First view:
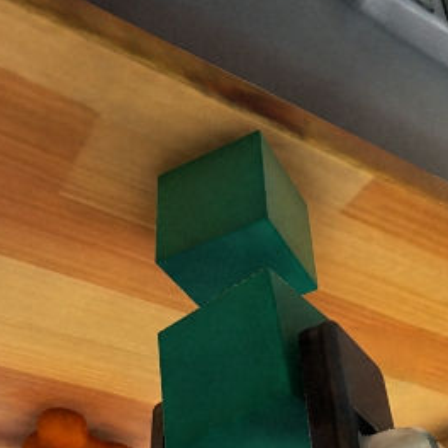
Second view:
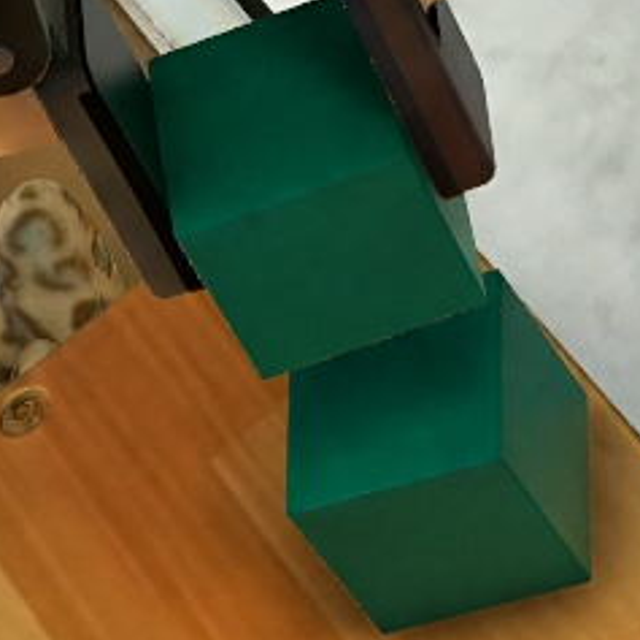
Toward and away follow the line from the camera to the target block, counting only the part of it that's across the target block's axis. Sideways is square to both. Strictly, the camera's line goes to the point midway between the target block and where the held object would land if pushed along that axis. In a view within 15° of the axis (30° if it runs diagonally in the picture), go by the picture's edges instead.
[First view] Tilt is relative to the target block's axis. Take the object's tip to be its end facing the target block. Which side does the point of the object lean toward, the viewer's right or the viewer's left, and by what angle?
The viewer's left, 5°
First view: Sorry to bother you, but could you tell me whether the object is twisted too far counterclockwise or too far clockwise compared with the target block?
Counterclockwise
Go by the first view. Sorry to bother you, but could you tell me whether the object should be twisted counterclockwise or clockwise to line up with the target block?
Clockwise
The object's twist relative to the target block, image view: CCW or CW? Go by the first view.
CCW
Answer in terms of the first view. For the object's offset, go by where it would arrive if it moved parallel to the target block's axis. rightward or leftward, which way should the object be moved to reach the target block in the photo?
leftward
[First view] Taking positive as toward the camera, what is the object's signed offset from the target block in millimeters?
+7 mm
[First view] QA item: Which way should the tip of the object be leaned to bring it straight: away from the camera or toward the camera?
The tip should be leaned 3° toward the camera.
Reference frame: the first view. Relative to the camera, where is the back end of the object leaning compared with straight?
Toward the camera
